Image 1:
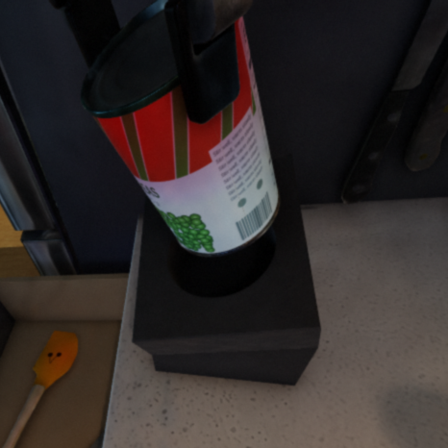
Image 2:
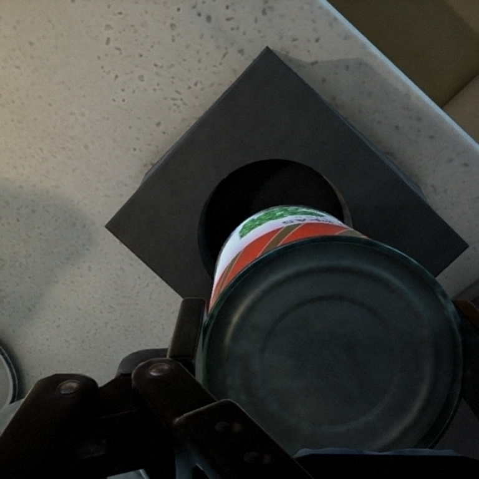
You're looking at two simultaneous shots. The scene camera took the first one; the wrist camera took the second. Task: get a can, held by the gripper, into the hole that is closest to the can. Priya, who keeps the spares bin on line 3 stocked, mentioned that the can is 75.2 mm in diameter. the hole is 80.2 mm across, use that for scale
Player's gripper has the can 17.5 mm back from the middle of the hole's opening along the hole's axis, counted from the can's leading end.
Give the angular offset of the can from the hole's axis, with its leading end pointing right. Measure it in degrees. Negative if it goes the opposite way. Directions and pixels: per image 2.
-3.3
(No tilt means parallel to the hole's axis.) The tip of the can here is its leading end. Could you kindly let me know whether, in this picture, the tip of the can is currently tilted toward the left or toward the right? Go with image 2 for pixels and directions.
The tip is tilted toward the left.
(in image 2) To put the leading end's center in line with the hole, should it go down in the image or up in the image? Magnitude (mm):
18.6 mm up
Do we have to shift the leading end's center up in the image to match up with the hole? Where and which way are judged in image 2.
Yes
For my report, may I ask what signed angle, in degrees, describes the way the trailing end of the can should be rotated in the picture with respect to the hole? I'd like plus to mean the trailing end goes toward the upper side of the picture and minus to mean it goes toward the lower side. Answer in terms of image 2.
-2.2°
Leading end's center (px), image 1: x=222, y=211
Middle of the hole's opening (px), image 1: x=217, y=248
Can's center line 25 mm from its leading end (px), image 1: x=212, y=187
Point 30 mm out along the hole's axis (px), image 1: x=207, y=224
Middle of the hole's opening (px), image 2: x=274, y=237
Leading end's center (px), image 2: x=290, y=281
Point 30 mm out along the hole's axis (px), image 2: x=275, y=248
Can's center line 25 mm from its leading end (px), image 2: x=296, y=293
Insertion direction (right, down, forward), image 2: [0.05, -0.18, 0.98]
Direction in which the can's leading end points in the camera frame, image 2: [0.00, -0.14, 0.99]
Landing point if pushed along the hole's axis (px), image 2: x=289, y=272
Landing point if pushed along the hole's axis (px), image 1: x=227, y=226
